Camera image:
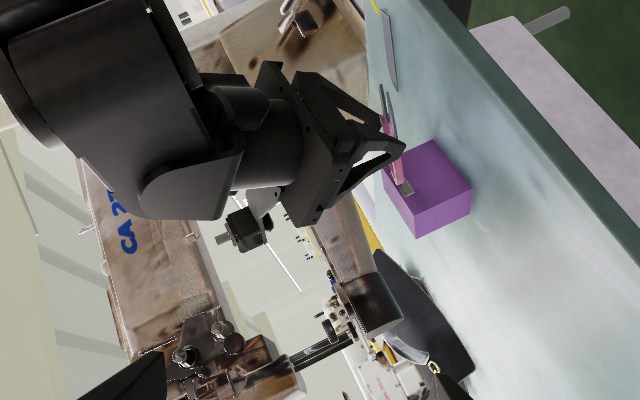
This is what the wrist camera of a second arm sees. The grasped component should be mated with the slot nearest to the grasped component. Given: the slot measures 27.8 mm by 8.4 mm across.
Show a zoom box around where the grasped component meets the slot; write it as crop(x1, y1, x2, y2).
crop(320, 80, 470, 230)
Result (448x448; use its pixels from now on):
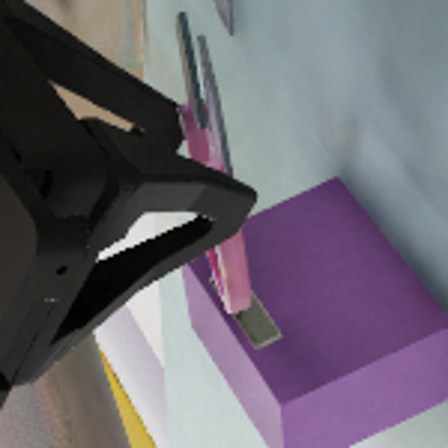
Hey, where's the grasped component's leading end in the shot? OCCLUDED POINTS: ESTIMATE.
[231, 292]
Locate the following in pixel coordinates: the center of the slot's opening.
[245, 307]
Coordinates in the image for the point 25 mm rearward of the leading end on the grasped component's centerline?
[222, 239]
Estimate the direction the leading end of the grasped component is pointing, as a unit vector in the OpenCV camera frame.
[0.23, 0.56, 0.80]
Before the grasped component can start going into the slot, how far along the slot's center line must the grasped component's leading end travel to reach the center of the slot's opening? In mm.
10.4 mm
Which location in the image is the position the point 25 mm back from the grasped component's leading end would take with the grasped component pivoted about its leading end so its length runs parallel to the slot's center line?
[225, 239]
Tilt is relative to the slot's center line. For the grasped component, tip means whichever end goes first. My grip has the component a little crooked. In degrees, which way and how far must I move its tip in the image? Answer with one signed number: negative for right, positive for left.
1.6°
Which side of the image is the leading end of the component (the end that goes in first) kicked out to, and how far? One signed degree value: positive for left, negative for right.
-1.6°
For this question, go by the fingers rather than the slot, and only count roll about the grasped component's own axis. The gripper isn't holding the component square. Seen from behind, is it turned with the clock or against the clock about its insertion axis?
It's turned with the clock.
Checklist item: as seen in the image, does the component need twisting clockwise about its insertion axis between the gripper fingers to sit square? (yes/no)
No
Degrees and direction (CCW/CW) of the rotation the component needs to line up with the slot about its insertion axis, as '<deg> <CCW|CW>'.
10.4 CCW
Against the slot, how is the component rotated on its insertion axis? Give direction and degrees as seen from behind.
Clockwise 10.4°
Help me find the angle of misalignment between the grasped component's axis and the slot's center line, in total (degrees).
1.7
